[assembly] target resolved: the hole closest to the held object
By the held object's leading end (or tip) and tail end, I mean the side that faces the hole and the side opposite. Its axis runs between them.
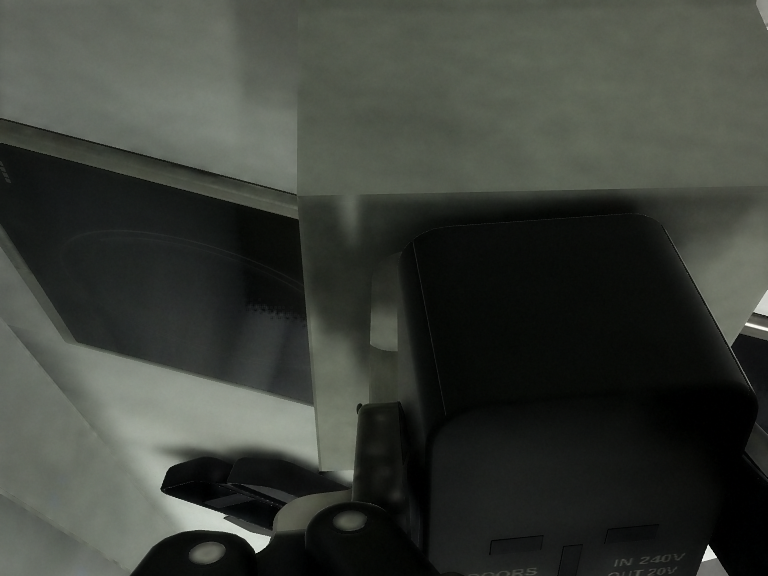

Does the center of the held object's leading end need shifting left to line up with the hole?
yes
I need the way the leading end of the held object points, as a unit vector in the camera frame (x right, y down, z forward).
[-0.10, -0.65, 0.75]
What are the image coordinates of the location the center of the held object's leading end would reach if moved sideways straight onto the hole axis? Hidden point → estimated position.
(489, 409)
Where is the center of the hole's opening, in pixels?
(482, 354)
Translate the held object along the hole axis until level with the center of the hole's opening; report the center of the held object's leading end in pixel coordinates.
(510, 316)
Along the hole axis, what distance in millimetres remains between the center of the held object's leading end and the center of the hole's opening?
13 mm
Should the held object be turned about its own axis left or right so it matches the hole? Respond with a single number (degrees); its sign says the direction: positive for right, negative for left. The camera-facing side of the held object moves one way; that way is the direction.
1
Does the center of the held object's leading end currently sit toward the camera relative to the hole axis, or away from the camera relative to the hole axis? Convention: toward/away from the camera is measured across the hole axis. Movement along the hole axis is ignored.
toward
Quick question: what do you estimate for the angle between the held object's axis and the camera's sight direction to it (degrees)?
48°
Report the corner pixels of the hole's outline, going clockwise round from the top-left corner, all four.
(372, 249), (639, 242), (562, 429), (367, 436)
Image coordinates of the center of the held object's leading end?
(518, 373)
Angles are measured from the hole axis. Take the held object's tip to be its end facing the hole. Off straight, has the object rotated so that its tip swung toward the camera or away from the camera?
Away from the camera
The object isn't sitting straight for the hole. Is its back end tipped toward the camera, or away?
Toward
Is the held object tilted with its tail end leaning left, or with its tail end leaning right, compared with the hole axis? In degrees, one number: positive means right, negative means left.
5
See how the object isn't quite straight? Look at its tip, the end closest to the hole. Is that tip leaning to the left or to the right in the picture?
Left
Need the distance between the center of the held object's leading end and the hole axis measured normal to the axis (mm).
15 mm
